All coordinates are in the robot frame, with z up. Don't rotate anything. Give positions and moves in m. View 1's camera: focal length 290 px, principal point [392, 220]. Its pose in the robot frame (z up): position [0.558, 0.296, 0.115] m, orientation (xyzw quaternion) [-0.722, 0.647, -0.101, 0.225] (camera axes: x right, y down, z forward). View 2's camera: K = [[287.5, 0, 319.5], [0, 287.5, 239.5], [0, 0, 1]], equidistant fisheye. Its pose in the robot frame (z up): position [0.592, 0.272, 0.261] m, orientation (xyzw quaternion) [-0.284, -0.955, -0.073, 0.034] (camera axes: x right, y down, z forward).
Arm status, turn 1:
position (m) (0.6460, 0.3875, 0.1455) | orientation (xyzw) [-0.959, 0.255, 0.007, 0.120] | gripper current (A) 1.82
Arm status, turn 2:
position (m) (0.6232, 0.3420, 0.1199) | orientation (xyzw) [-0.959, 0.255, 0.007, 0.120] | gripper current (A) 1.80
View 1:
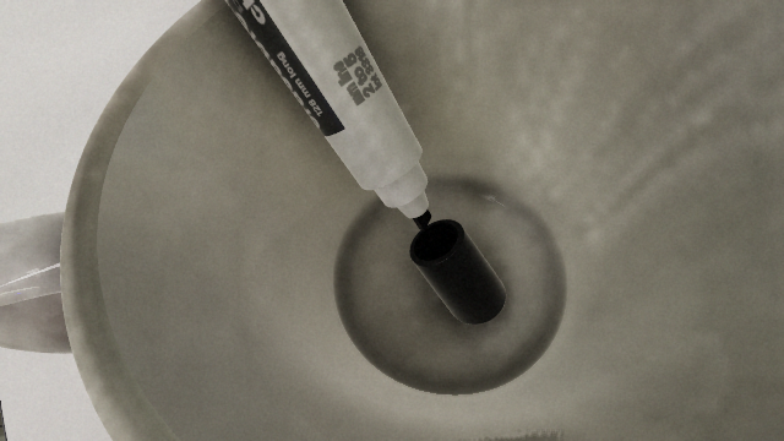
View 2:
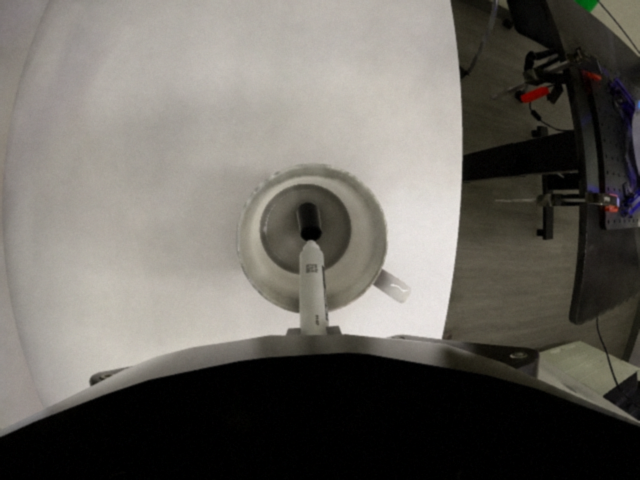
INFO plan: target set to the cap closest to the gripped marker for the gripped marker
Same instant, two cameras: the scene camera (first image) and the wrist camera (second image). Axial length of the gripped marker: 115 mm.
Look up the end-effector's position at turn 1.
(0.6460, 0.3875, 0.1455)
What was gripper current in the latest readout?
1.80 A
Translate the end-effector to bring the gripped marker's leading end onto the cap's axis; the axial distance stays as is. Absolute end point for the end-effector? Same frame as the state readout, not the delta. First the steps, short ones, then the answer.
Now at (0.6232, 0.3420, 0.1199)
Move by (0.0001, 0.0003, -0.0001)
x: 0.6232 + 0.0001 = 0.6233
y: 0.3420 + 0.0003 = 0.3423
z: 0.1199 - 0.0001 = 0.1198
Answer: (0.6233, 0.3423, 0.1198)
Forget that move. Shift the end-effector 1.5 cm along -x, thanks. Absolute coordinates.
(0.6082, 0.3420, 0.1199)
